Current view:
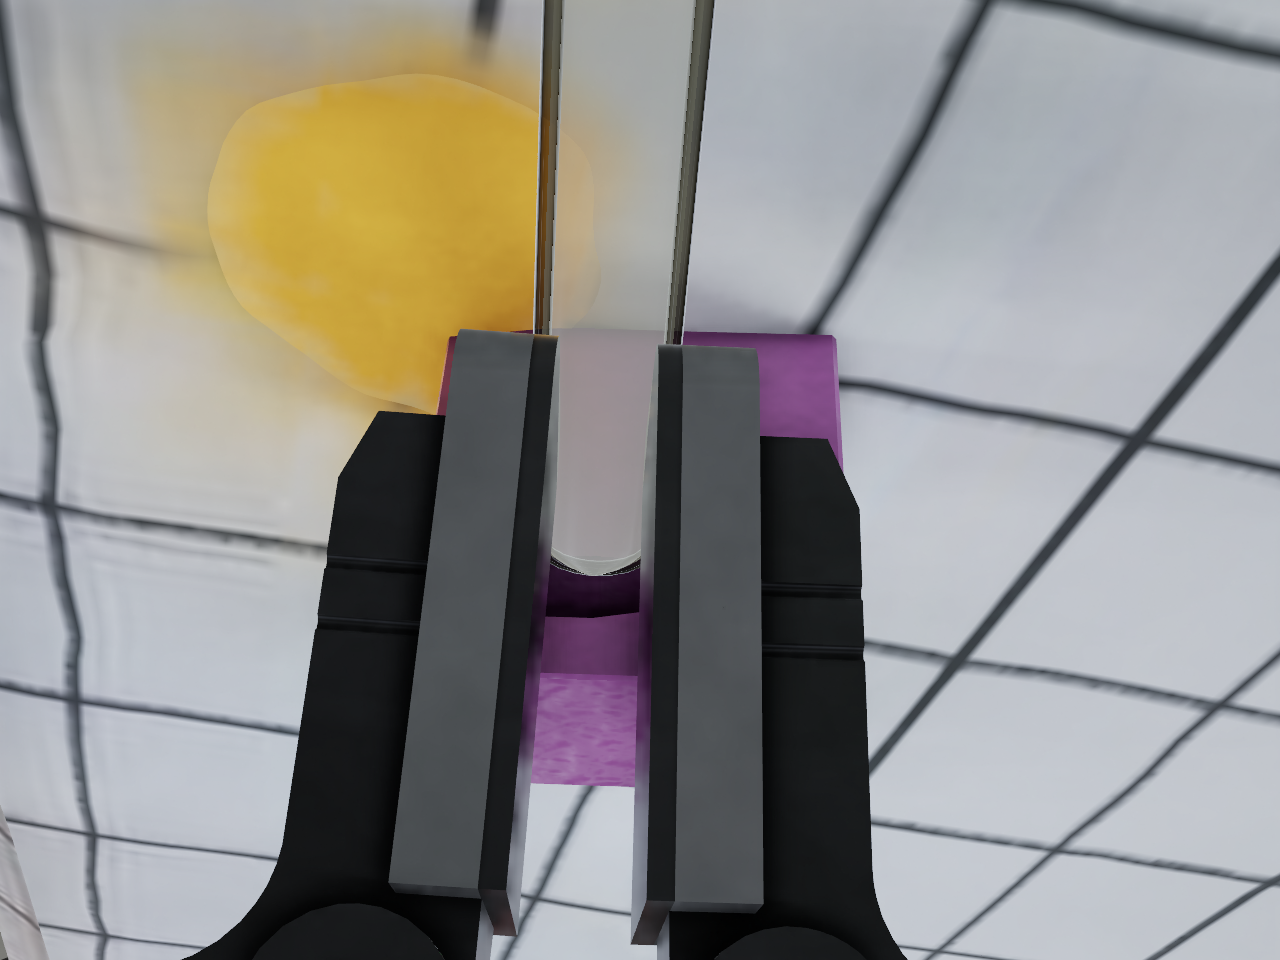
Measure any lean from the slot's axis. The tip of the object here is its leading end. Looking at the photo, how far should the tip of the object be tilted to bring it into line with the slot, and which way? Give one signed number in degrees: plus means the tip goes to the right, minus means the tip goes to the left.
4°

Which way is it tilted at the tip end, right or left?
left

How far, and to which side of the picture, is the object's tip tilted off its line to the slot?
4° to the left

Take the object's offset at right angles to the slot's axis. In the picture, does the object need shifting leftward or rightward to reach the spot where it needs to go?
It needs shifting leftward.

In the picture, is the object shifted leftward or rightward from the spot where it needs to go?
It's shifted rightward.

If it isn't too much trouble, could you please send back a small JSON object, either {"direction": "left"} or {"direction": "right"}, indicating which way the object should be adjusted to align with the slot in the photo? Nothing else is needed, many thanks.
{"direction": "left"}
